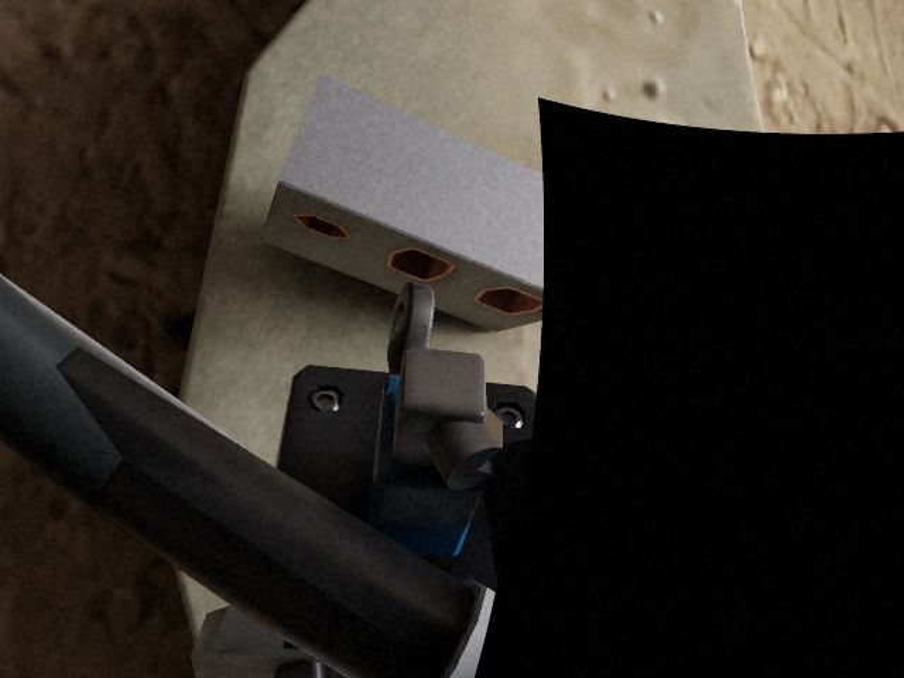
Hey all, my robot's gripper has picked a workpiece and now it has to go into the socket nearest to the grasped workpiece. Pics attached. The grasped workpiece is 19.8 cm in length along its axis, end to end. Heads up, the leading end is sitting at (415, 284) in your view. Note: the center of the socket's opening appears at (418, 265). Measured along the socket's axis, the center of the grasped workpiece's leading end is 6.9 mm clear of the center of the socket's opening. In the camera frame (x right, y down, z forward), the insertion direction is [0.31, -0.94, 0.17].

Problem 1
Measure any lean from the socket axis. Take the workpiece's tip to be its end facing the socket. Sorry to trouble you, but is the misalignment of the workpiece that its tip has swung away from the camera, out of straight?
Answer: Yes
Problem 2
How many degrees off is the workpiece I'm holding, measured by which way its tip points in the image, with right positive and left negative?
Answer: -12°
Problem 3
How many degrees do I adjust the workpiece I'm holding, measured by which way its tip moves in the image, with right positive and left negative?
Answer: 12°
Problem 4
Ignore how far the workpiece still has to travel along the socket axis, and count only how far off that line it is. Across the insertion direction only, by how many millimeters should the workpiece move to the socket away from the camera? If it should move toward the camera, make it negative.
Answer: +8.2 mm
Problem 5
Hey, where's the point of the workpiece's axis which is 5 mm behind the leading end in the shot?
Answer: (413, 304)
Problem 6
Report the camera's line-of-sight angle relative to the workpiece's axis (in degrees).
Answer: 70°
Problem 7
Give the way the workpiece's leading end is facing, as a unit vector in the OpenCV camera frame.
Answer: [0.08, -0.96, 0.28]
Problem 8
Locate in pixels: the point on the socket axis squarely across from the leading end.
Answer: (409, 290)
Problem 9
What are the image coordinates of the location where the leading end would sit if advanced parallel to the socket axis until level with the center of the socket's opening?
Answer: (424, 258)
